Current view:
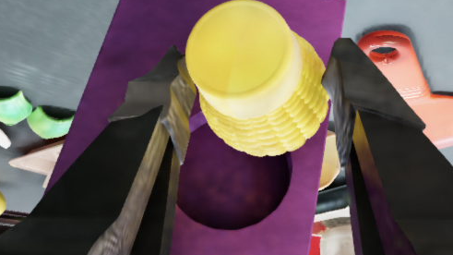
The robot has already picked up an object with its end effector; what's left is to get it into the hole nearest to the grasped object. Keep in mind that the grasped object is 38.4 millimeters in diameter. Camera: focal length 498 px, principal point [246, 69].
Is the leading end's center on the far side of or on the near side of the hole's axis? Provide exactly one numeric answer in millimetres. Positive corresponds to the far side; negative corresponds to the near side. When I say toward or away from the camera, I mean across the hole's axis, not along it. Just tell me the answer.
17
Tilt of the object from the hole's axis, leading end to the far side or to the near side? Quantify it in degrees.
Far side, 5.8°
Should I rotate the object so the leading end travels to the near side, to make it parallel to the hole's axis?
Yes
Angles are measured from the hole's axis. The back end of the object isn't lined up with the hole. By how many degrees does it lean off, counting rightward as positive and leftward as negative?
-13.1°
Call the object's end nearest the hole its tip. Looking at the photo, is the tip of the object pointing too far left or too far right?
It's pointing too far right.
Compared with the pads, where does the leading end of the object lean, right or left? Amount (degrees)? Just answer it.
Right, 9.5°
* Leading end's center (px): [268, 95]
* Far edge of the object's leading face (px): [266, 39]
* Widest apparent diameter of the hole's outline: 127 px
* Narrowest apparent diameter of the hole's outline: 124 px
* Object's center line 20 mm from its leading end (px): [254, 74]
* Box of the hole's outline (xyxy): [165, 104, 292, 230]
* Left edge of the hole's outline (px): [164, 163]
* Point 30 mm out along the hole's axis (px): [225, 133]
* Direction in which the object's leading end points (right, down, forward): [0.23, 0.34, 0.91]
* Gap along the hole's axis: 17 mm
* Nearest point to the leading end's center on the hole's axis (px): [226, 148]
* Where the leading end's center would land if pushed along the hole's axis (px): [266, 115]
